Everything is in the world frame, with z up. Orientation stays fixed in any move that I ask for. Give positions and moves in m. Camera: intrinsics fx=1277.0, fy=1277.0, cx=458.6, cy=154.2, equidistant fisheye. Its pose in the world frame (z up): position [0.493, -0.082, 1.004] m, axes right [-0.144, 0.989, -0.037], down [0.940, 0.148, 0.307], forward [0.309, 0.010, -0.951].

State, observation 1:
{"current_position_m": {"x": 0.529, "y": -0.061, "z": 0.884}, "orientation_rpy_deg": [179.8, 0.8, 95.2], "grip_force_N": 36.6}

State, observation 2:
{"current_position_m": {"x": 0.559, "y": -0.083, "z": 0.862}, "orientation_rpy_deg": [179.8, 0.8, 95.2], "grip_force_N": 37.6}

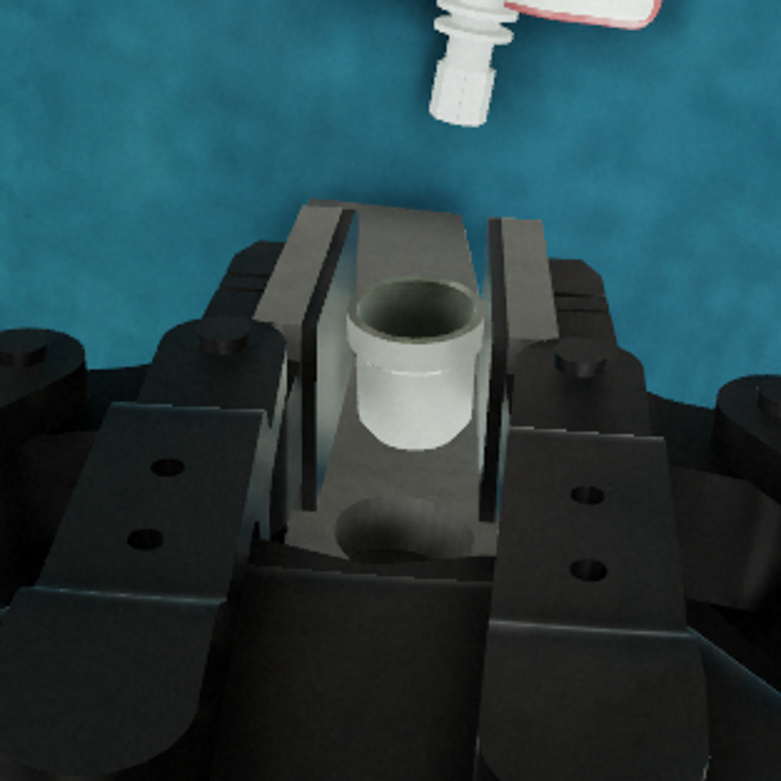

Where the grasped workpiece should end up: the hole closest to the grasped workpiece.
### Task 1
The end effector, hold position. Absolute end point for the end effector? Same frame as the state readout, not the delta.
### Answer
{"x": 0.559, "y": -0.083, "z": 0.862}
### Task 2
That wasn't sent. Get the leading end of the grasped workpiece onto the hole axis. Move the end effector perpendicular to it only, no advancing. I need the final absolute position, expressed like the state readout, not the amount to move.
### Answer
{"x": 0.559, "y": -0.082, "z": 0.851}
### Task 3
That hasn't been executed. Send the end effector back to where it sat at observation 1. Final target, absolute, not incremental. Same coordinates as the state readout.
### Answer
{"x": 0.529, "y": -0.061, "z": 0.884}
